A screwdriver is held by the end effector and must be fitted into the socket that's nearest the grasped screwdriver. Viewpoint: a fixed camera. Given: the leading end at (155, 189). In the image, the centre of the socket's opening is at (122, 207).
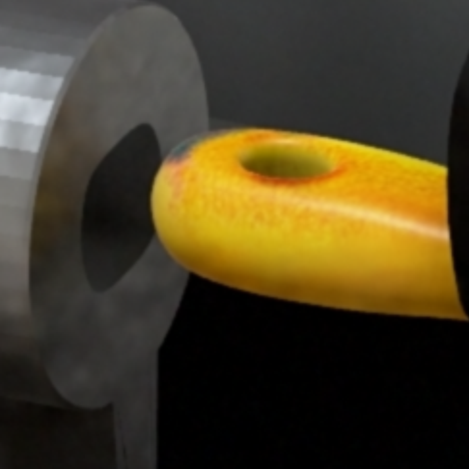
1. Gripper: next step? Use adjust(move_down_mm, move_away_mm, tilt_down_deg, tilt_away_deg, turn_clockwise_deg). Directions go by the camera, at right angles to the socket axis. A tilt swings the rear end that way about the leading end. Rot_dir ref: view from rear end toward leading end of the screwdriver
adjust(2.6, 7.3, -1, 0, 0)
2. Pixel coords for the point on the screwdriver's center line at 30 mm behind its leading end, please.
(404, 237)
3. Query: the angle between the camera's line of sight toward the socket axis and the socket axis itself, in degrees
66°
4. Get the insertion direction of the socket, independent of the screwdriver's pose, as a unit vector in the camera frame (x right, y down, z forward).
[-0.88, -0.16, 0.44]
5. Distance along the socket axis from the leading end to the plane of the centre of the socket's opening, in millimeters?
6.8 mm
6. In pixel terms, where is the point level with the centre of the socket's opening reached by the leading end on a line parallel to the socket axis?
(100, 179)
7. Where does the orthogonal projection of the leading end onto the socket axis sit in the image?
(177, 217)
